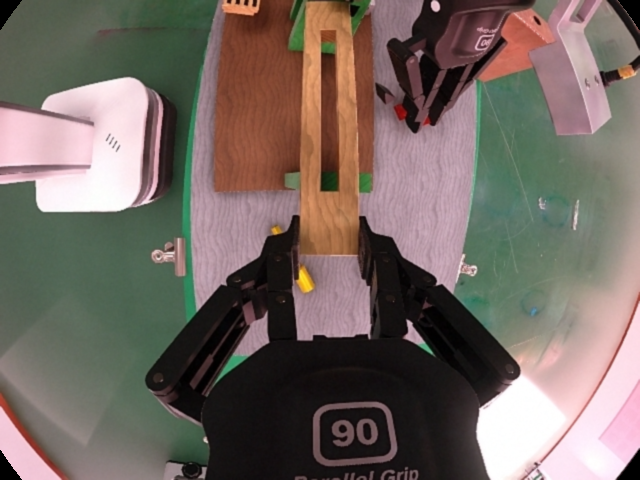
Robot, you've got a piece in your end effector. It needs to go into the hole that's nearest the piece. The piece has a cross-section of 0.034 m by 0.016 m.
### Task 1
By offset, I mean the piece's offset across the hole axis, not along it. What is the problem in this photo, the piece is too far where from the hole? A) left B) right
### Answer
A
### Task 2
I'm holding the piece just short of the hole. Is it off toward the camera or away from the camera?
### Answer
It's off toward the camera.
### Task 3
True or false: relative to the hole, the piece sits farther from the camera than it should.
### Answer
False
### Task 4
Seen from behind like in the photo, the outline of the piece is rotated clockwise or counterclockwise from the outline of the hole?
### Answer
counterclockwise
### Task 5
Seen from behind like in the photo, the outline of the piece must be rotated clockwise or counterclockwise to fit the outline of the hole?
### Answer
clockwise
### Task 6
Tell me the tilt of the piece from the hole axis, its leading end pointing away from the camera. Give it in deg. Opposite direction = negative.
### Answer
13
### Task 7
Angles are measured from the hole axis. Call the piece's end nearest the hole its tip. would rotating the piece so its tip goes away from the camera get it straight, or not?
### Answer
no
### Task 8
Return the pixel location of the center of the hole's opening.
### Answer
x=336, y=8
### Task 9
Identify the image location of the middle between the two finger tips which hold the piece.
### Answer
x=328, y=227
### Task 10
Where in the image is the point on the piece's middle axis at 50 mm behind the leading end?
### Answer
x=328, y=48
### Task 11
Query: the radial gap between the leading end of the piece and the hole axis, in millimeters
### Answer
8.2 mm
